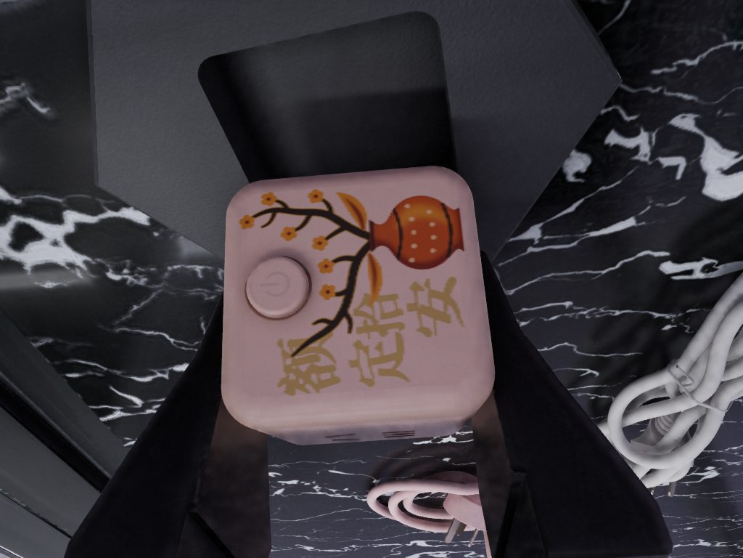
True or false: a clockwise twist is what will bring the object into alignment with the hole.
False
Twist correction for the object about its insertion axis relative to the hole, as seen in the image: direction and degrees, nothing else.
counterclockwise 7°
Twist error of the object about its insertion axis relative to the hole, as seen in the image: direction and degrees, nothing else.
clockwise 7°
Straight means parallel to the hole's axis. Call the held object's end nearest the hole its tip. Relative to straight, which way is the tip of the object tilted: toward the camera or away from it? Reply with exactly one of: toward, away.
toward
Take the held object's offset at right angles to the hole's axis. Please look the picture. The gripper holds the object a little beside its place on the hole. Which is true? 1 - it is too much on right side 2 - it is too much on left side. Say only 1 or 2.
1
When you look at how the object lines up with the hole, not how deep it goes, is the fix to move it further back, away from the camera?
No
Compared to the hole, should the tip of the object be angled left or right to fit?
Right.
